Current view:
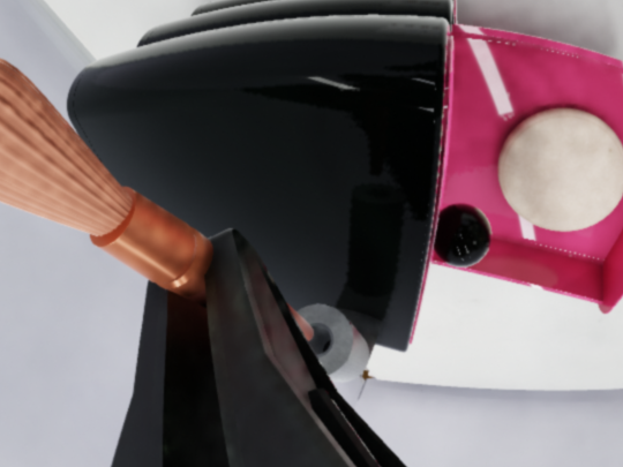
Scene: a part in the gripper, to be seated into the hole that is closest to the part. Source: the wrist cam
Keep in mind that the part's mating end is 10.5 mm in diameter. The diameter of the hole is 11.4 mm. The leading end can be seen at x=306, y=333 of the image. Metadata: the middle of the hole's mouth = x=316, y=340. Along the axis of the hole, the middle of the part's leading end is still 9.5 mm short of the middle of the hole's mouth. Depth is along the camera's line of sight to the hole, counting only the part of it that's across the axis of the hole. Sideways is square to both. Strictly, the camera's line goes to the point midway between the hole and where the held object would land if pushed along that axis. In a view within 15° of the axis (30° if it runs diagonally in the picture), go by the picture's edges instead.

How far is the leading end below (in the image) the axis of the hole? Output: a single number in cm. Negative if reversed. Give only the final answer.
0.0
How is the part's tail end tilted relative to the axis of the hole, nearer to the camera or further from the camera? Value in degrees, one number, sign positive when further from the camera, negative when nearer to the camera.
1
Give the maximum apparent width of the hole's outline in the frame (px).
30 px
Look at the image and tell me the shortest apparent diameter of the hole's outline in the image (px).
28 px
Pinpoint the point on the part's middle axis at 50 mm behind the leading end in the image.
x=244, y=297
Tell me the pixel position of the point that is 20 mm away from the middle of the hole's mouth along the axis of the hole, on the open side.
x=301, y=331
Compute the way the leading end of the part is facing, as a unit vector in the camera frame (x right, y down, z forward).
[0.38, 0.37, 0.85]
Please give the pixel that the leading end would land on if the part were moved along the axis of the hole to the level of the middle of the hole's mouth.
x=313, y=337
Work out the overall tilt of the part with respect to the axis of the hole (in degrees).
1°
